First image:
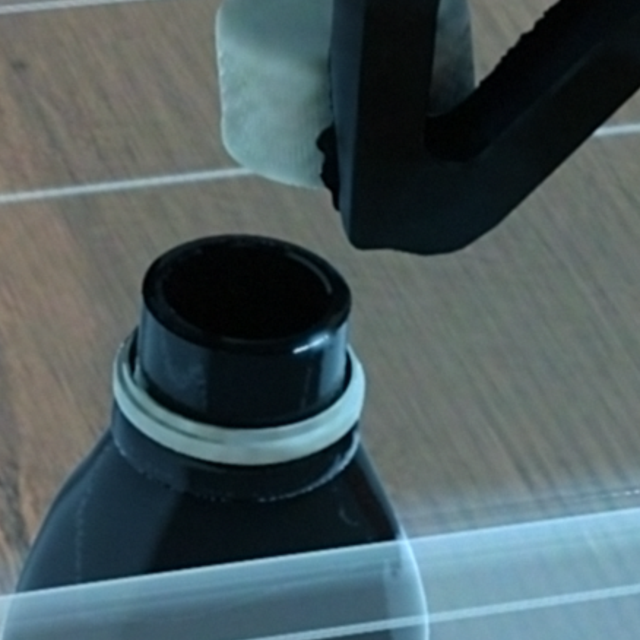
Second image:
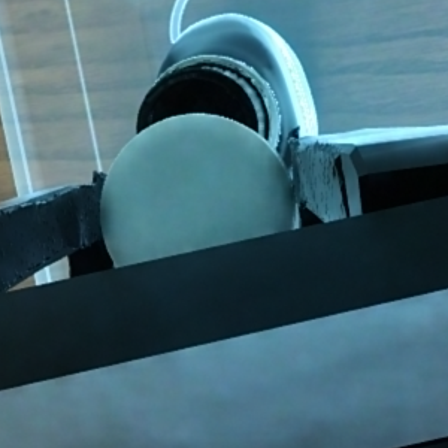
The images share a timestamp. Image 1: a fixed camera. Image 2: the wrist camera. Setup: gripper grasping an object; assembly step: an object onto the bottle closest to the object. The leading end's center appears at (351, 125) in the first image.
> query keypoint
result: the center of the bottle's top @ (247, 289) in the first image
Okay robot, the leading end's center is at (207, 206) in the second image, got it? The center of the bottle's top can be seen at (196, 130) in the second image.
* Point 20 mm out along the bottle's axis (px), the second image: (169, 140)
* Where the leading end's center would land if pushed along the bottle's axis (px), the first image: (336, 259)
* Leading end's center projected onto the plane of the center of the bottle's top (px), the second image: (227, 187)
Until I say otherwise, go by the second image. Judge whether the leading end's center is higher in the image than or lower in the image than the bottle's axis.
Lower
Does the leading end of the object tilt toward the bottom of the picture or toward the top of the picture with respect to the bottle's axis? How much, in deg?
9° down
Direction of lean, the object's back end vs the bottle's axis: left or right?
Right
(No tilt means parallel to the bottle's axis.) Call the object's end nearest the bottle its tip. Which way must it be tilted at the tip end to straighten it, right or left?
right
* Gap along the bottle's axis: 19 mm
